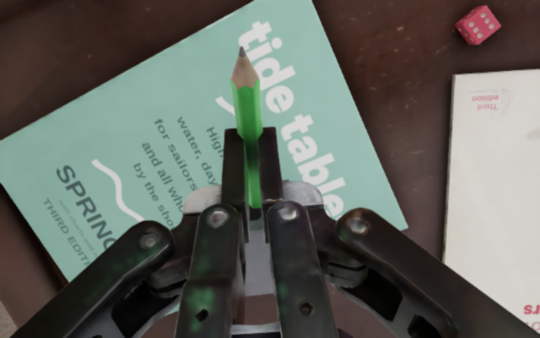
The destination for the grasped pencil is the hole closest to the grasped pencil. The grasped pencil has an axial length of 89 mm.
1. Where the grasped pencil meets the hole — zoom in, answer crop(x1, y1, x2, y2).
crop(180, 110, 310, 240)
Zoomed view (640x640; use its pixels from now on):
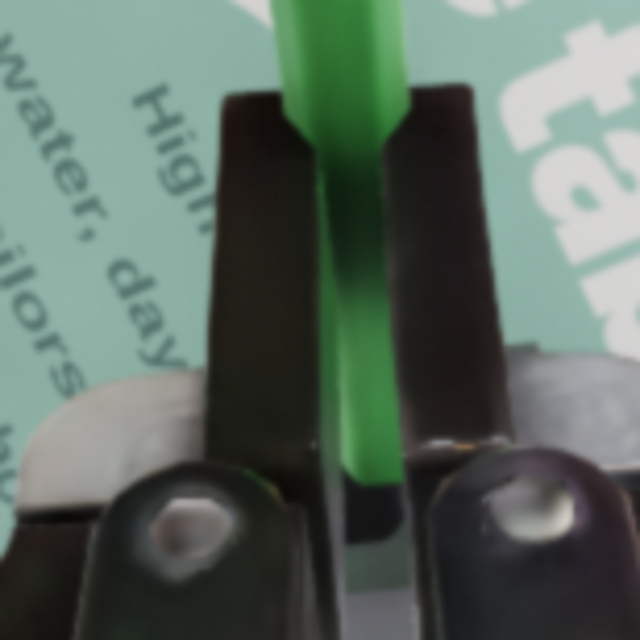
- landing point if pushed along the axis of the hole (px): (388, 480)
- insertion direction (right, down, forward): [0.12, 0.78, 0.61]
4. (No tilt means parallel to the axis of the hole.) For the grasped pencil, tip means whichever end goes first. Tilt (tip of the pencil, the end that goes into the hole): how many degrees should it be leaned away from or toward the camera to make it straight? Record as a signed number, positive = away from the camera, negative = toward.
-20.1°
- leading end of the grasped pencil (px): (381, 446)
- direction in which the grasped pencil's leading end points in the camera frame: [0.02, 0.54, 0.84]
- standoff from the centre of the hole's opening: 4.4 mm
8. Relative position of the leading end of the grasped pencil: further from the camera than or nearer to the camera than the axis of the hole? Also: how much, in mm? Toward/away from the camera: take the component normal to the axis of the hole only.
further, 1.8 mm
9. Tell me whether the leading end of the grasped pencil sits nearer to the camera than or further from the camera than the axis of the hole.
further
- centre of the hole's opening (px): (354, 501)
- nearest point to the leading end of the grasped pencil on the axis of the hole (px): (347, 467)
